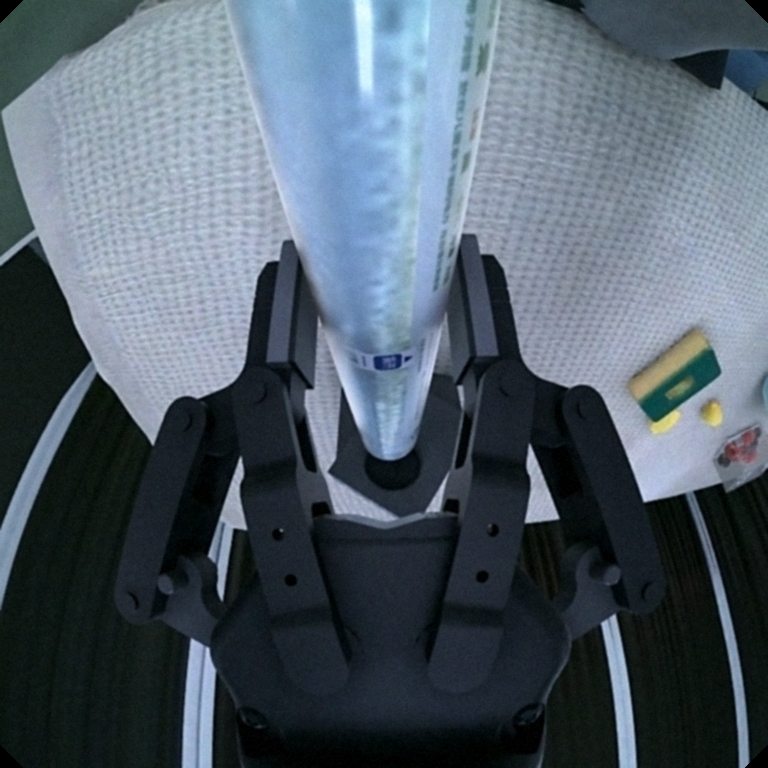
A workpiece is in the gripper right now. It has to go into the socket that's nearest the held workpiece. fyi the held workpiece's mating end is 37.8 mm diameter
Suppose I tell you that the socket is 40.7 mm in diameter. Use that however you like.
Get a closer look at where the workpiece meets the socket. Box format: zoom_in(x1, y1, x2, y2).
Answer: zoom_in(310, 360, 500, 550)
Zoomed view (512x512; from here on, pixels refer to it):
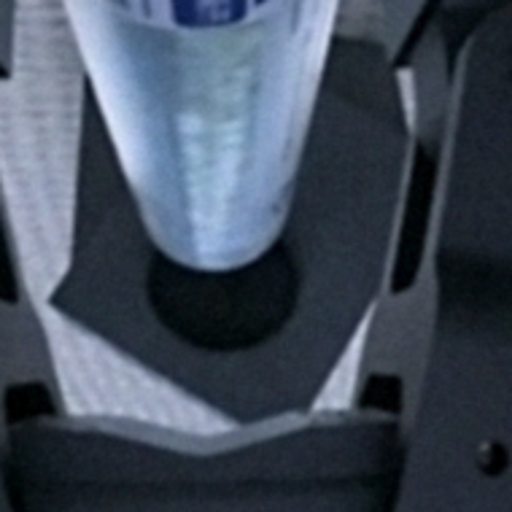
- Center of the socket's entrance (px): (223, 271)
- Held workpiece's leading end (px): (214, 197)
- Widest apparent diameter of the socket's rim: 162 px
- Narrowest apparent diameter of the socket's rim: 156 px
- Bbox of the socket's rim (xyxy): [143, 194, 304, 351]
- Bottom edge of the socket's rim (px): (224, 351)
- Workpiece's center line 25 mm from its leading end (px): (212, 169)
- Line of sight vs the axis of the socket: 11.1°
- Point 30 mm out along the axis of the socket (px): (226, 245)
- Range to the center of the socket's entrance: 24.8 cm
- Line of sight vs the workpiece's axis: 14.8°
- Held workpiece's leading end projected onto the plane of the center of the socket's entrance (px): (213, 202)

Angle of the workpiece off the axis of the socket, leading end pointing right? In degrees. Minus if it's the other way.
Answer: 1.3

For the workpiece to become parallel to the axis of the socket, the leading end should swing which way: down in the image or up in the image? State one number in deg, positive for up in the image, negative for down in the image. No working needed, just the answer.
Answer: -0.7

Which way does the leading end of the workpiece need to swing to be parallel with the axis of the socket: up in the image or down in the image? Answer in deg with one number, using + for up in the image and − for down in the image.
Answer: -0.7

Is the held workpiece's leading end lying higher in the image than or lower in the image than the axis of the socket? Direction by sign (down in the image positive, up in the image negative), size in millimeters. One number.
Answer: -18.0

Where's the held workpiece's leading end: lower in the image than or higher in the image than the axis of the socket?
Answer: Higher
